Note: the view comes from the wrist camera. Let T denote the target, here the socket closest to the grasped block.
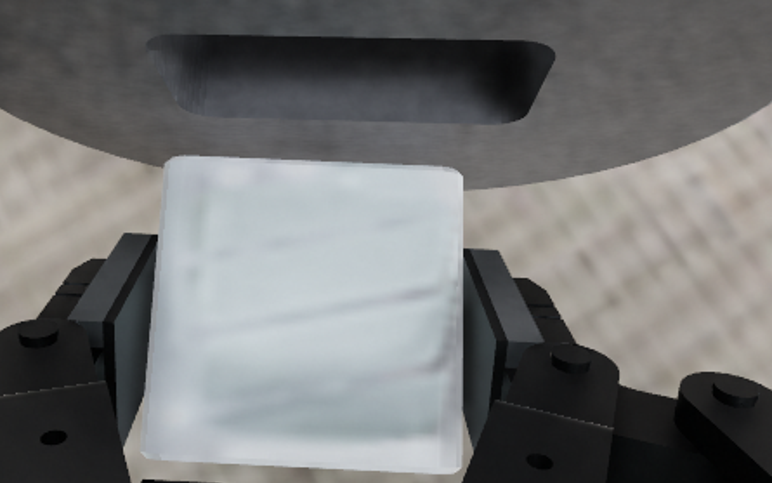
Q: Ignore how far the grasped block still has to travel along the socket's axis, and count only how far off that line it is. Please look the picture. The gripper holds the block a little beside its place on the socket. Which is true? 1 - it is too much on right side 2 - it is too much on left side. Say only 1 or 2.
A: 2
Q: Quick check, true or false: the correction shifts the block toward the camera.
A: True
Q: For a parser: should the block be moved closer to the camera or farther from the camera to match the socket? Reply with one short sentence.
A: It should be moved closer to the camera.
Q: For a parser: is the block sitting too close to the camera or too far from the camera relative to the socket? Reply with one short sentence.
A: It is too far from the camera.
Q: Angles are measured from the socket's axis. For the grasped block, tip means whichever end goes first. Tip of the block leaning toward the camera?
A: Yes
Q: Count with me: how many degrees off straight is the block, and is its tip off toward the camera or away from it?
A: 3 degrees, toward the camera.
